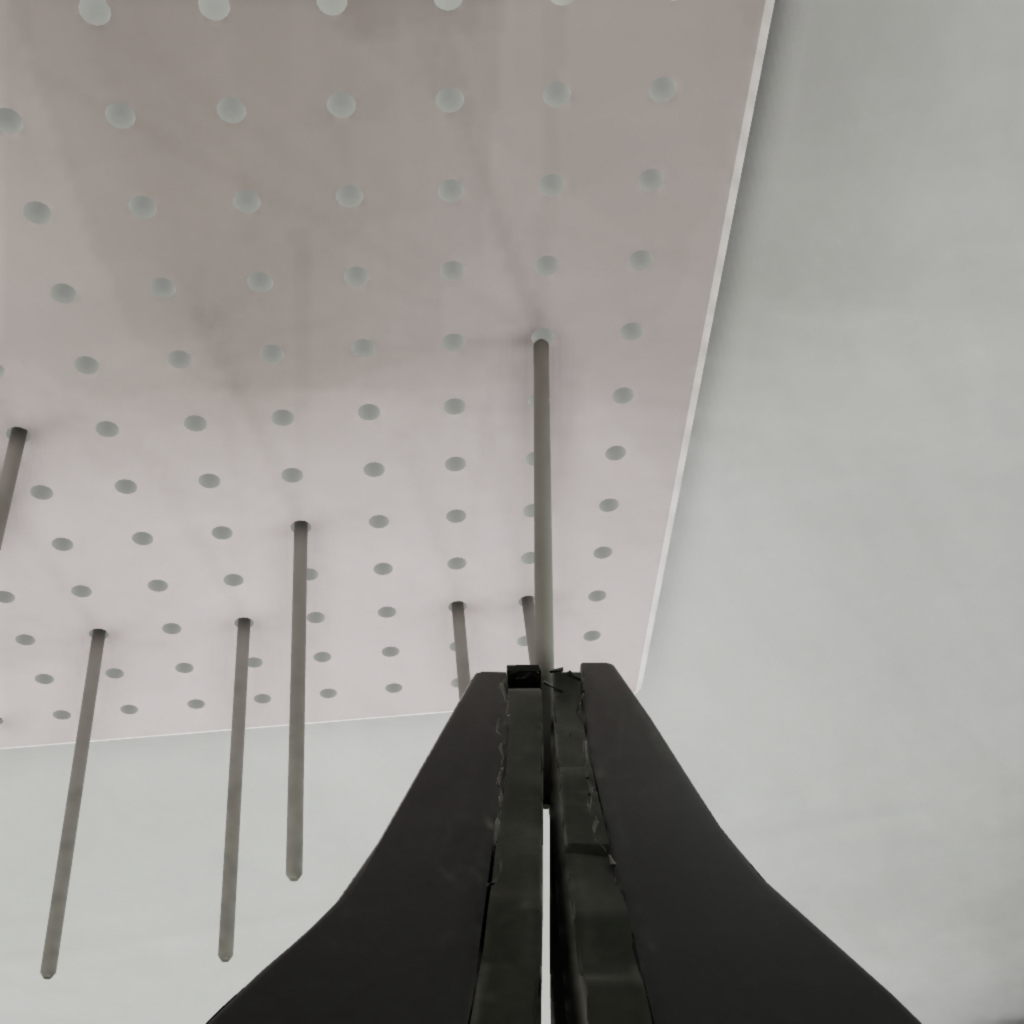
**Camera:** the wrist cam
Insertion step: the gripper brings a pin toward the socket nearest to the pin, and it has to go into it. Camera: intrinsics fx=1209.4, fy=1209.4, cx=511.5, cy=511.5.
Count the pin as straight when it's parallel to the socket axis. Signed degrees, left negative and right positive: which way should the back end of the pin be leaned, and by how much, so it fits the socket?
+6°
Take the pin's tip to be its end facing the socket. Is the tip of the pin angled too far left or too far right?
Too far right
